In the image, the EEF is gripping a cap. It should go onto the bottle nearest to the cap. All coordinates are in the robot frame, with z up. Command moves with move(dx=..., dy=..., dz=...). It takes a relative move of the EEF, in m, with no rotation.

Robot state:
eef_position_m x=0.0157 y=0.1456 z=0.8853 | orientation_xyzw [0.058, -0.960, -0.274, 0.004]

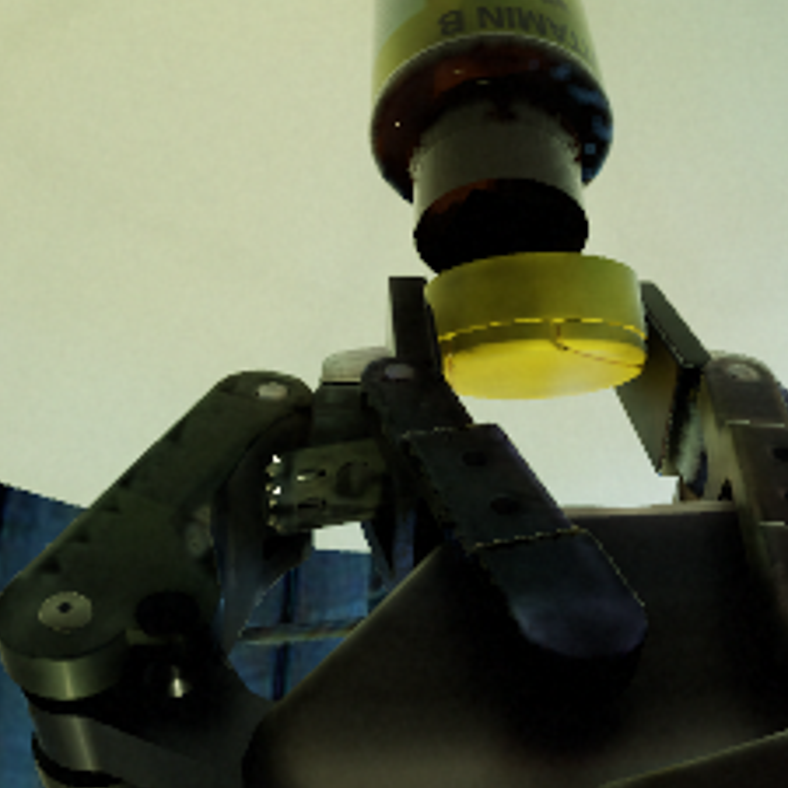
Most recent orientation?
[0.058, -0.960, -0.274, 0.004]
